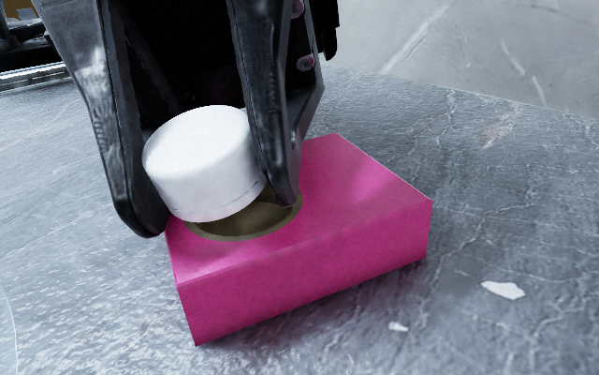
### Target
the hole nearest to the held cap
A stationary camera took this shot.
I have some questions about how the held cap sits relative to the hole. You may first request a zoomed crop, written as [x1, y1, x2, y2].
[80, 40, 380, 340]
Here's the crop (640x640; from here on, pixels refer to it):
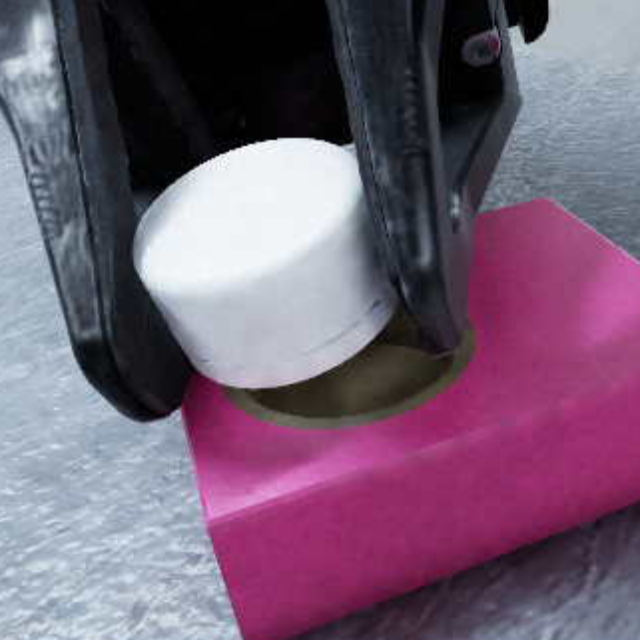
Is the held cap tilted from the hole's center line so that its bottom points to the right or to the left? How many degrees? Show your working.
Bottom at (293, 302)
10 mm back along its center line: (266, 244)
If it were straight, that would be at (279, 233)
The difference has a component of 14.9 px to the left
At about 8.21 px/mm, that's 14.9 / 8.21 = 1.8 mm
Its top leans asin(1.8 / 10) = 10° that way, so its bottom points to the right
Answer: 10° right
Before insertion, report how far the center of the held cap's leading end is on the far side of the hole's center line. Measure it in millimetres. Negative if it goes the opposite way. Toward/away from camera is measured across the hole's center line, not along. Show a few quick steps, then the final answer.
Bottom at (293, 302), hole at (348, 347)
Gap along the axis ≈ 10.4 mm
Pushed straight in, it lands at (307, 367)
Its miss has a component of 11.2 px nearer to the camera
Scale that way ≈ 3.86 px/mm
Offset = 11.2 / 3.86 = 2.9 mm
Answer: -2.9
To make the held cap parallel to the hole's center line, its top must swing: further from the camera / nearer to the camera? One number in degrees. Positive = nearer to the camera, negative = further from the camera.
-11
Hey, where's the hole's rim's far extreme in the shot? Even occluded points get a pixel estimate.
(336, 295)
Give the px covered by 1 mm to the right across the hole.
7.1
